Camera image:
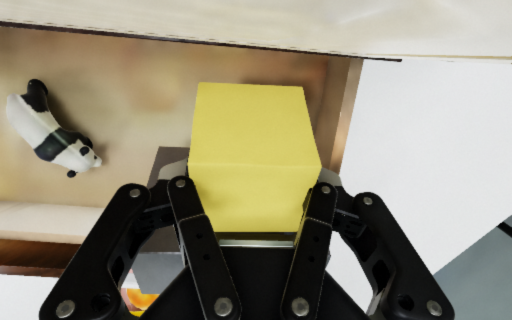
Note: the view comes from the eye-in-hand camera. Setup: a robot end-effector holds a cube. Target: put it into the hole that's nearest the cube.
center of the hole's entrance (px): (242, 192)
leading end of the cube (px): (246, 190)
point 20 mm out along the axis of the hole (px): (243, 171)
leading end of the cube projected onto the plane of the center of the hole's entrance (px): (246, 193)

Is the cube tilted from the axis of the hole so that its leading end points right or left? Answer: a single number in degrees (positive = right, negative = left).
-1

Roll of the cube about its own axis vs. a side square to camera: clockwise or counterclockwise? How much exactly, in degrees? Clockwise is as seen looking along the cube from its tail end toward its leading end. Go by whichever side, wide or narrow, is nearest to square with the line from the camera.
counterclockwise, 6°

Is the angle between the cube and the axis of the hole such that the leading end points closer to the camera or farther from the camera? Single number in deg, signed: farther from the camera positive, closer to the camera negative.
5

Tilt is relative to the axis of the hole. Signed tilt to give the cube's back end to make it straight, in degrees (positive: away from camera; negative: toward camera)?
+5°

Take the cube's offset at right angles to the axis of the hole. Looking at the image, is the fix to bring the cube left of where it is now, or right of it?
The fix is to bring it left.
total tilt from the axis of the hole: 5°
